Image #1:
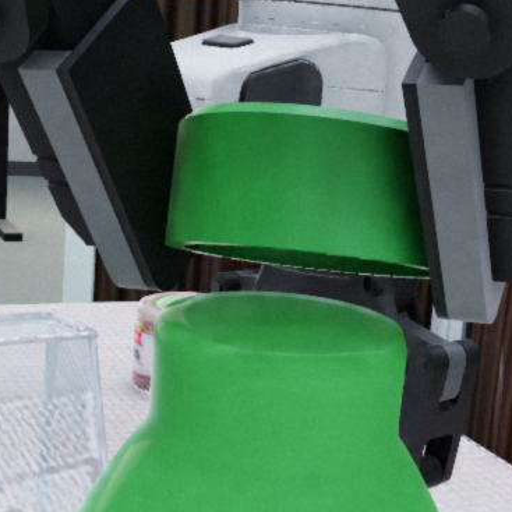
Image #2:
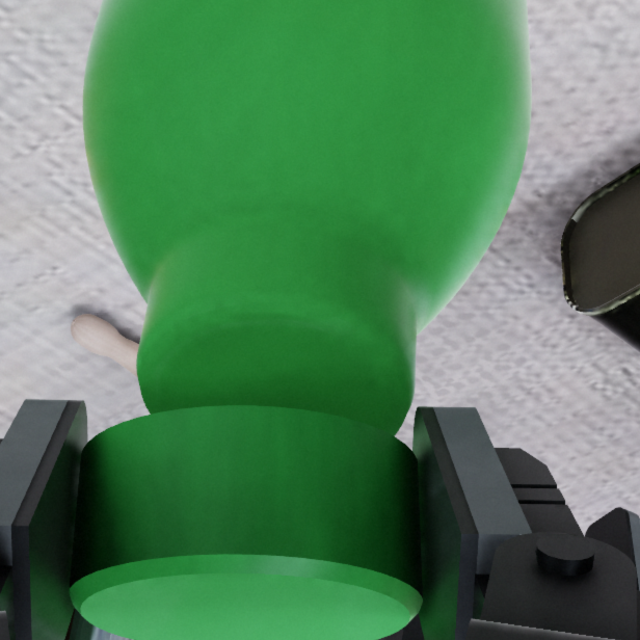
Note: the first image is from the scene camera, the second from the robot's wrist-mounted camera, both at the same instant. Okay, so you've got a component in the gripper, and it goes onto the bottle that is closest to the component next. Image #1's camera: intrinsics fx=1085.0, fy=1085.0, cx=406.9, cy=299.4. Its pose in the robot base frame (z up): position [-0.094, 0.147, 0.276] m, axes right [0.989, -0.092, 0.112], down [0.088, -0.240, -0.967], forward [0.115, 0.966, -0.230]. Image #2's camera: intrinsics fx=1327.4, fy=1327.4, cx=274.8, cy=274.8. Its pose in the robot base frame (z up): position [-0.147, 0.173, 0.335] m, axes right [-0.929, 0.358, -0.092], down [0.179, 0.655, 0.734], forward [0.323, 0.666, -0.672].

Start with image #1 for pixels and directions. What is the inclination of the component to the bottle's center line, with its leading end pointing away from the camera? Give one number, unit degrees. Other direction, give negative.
-15

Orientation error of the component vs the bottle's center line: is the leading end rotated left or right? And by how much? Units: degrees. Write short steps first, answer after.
Leading end at (314, 261)
10 mm back along its center line: (322, 189)
If it were straight, that would be at (321, 189)
The difference has a component of 1.4 px right
At about 7.42 px/mm, that's 1.4 / 7.42 = 0.2 mm
Its rear end leans asin(0.2 / 10) = 1° that way, so its leading end points left
Answer: 1° left

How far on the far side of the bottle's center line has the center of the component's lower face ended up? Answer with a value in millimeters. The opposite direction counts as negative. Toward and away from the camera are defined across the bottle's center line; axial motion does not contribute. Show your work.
Image #1: leading end at (314, 261), bottle at (283, 320)
Image #2: leading end at (249, 469), bottle at (272, 397)
Let g be the gap along the axis, d the offset away from image #1's camera, and s the offset to the right in image #1
s ≈ 3.3 mm
In image #1 it looks 8.4 mm out along the axis: 0.97 g + 0.26 d = 8.4
In image #2 it looks -1.8 mm across the axis (right is positive): 0.41 d - 0.91 s = -1.8
Solving: g = 7.9 mm, d = 2.9 mm
Answer: 2.9

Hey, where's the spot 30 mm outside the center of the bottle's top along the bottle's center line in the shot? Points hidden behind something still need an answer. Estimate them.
(304, 96)

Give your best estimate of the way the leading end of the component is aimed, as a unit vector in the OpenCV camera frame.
[-0.11, 0.99, -0.03]

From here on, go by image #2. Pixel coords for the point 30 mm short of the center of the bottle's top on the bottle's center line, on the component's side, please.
(246, 624)

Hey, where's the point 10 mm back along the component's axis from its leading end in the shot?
(247, 551)

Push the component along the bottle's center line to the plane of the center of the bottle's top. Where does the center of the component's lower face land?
(256, 416)

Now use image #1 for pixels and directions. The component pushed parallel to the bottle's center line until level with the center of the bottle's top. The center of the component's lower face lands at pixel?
(308, 317)

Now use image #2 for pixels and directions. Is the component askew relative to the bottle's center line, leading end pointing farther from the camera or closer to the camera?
Closer

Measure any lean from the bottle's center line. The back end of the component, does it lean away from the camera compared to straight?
Yes
